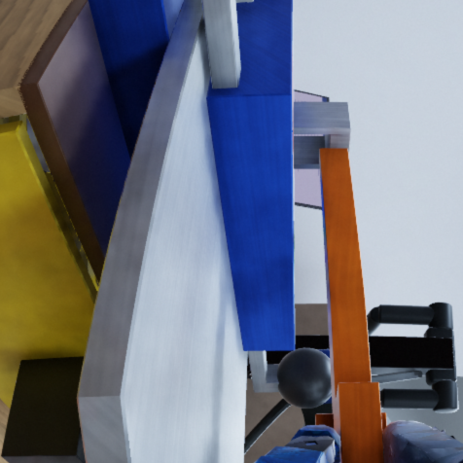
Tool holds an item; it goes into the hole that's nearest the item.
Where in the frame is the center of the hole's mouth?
(307, 148)

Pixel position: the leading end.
(333, 153)

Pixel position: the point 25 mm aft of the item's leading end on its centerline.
(338, 221)

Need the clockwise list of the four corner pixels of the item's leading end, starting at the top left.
(319, 147), (348, 147), (346, 159), (318, 159)

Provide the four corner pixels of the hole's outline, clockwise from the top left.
(287, 135), (327, 135), (326, 161), (287, 161)

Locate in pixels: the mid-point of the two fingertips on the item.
(354, 429)

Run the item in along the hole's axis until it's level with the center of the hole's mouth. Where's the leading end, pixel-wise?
(332, 146)

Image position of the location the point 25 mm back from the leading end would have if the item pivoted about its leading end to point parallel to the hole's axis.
(337, 212)

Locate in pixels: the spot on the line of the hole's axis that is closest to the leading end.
(307, 155)

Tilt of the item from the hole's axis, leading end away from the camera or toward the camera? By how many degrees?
8° toward

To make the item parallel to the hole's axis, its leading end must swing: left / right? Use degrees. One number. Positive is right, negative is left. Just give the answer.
1

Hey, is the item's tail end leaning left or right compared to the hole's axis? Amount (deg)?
1° right

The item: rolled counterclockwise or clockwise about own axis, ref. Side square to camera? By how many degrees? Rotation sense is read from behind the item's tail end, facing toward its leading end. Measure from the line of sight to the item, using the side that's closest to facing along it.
5° clockwise

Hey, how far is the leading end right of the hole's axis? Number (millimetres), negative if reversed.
7

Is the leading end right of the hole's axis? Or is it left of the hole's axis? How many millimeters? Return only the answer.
7 mm right

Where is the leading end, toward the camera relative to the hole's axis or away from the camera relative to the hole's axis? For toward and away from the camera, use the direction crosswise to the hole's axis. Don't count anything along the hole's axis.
toward

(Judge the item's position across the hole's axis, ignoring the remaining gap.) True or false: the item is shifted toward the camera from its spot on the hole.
True
